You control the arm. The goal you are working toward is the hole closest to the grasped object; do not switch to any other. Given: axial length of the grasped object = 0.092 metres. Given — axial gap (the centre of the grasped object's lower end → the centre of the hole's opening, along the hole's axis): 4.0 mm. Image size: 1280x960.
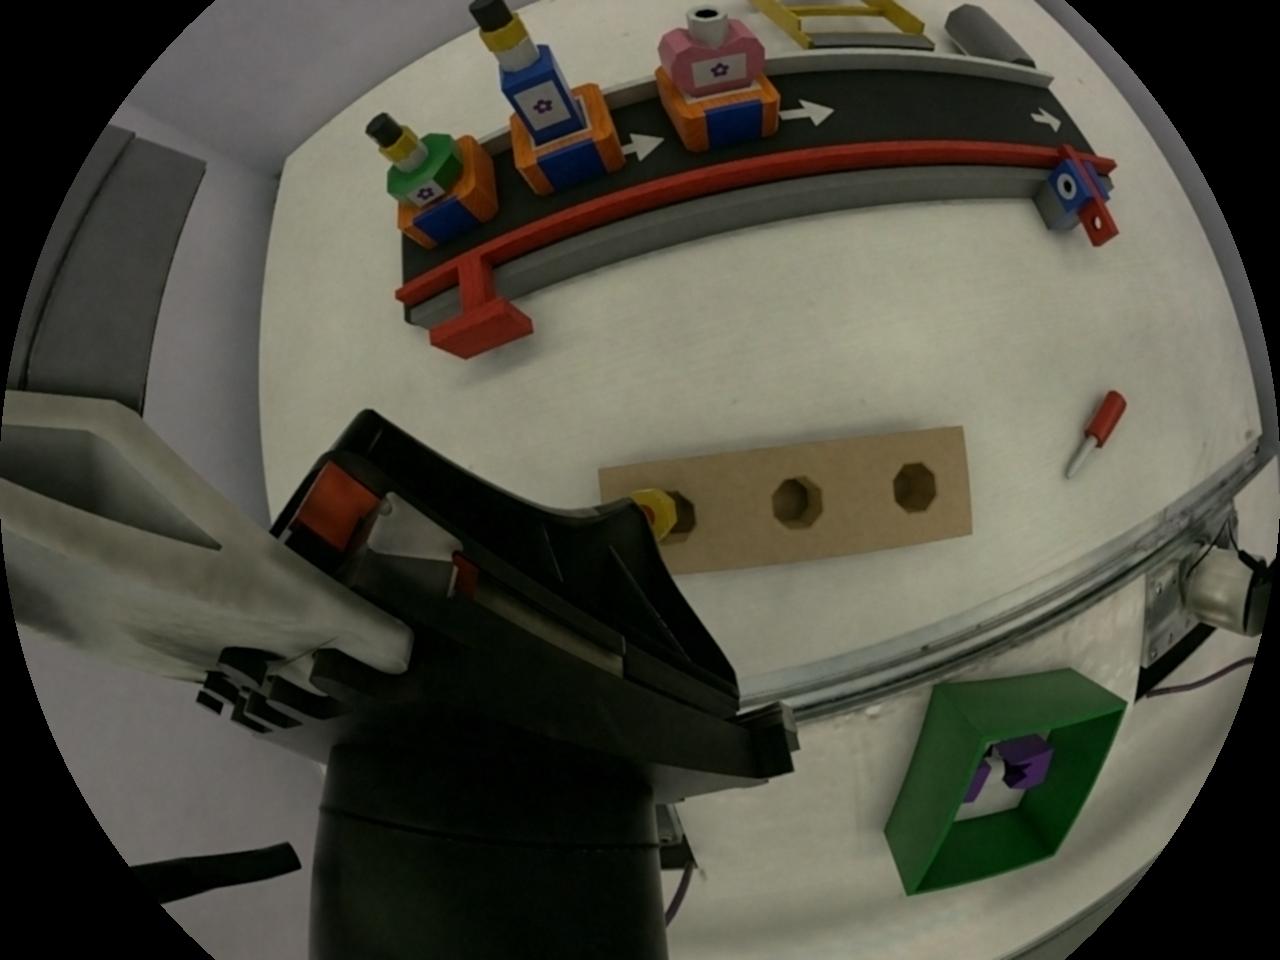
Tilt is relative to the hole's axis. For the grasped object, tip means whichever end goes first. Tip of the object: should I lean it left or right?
Left.
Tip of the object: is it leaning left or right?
Right.
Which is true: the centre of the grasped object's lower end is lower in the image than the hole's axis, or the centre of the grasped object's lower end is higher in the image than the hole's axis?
Higher
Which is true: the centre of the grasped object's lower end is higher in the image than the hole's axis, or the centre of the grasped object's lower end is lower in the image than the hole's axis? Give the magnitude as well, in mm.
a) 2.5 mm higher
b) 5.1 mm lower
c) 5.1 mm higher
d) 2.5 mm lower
c
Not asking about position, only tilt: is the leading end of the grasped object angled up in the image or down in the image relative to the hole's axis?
Up
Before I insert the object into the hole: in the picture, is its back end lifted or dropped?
Dropped
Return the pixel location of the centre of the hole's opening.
[669, 518]
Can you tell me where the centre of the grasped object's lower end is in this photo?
[664, 508]
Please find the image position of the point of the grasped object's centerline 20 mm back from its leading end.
[650, 514]
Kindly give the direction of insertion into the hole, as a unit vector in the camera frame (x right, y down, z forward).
[0.20, 0.00, 0.98]
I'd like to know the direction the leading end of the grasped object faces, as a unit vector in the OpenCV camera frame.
[0.35, -0.07, 0.93]
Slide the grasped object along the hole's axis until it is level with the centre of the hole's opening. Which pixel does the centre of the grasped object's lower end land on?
[665, 507]
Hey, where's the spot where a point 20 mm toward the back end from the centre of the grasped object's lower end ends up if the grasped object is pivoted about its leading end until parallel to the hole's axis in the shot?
[658, 511]
